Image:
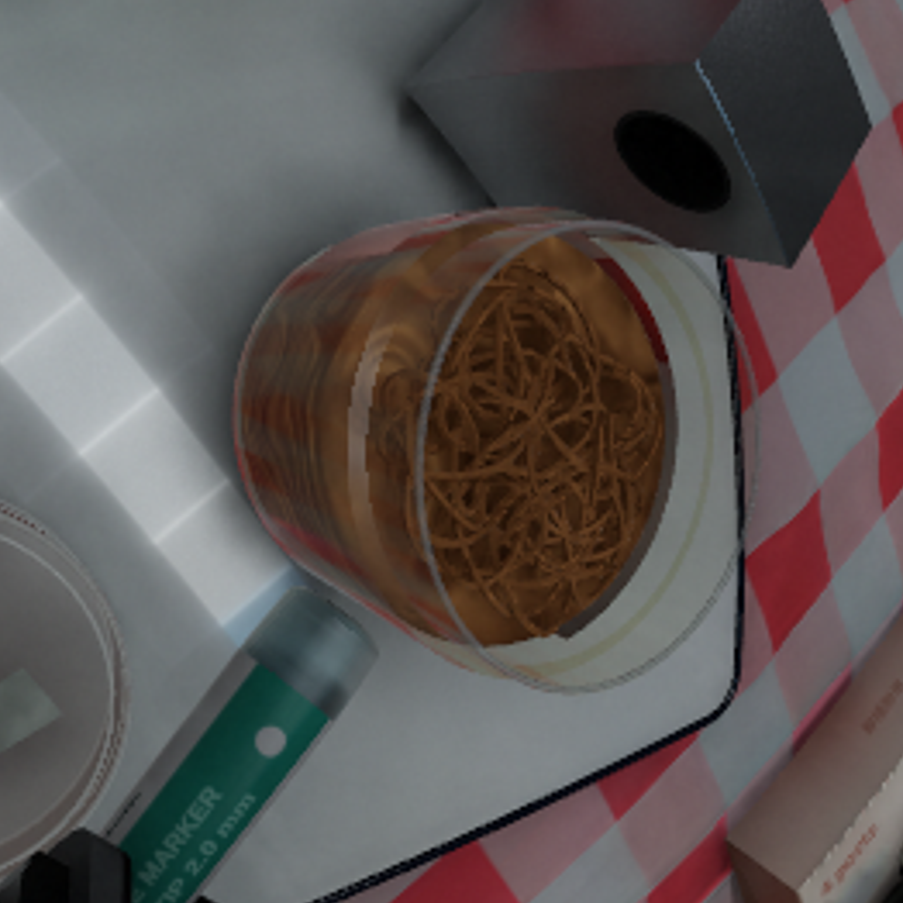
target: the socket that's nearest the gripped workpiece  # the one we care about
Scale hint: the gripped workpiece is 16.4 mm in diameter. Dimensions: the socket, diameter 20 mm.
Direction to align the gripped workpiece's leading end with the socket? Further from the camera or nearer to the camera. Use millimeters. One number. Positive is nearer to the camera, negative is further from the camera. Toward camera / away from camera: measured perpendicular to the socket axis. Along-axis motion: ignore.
-9.7
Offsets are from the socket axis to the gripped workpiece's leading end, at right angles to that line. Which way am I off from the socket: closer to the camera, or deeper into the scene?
Closer to the camera.
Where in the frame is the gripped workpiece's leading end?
[339, 615]
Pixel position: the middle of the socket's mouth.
[671, 162]
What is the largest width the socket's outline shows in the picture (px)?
121 px
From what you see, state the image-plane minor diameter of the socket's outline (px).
66 px
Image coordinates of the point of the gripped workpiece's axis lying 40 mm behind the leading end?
[160, 848]
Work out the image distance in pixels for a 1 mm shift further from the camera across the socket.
3.4
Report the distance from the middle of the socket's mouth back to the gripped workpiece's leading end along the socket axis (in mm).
100.5 mm
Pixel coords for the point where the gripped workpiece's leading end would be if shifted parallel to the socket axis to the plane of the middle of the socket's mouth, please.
[695, 137]
